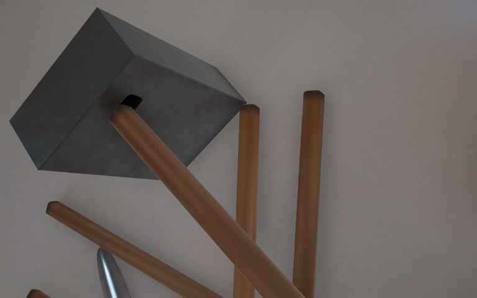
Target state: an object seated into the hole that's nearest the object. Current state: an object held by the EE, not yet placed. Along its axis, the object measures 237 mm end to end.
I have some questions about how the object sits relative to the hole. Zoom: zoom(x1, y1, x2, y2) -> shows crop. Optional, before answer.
zoom(80, 60, 180, 160)
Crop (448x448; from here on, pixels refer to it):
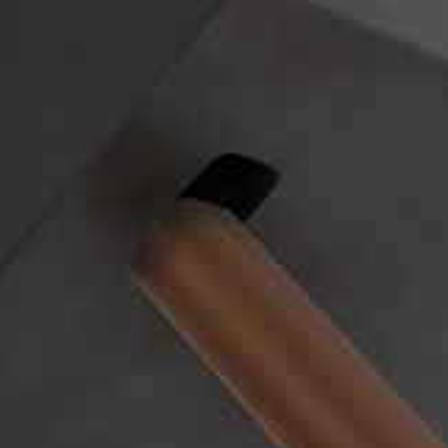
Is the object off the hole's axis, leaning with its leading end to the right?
No
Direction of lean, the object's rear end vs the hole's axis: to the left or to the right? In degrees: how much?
5° right
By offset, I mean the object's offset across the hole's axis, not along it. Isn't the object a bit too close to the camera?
Yes
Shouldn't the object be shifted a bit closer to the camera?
No
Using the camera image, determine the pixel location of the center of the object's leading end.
x=175, y=236
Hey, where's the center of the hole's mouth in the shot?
x=221, y=199
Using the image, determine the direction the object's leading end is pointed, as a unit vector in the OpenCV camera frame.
[-0.65, -0.66, 0.38]
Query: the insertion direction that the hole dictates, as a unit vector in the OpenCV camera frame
[-0.59, -0.71, 0.39]
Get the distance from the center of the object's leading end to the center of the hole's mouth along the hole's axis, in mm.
2.2
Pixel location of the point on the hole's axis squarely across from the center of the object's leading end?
x=236, y=218
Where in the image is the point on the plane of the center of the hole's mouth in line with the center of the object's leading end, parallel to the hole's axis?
x=160, y=215
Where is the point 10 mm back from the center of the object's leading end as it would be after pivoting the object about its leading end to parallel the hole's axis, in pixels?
x=242, y=330
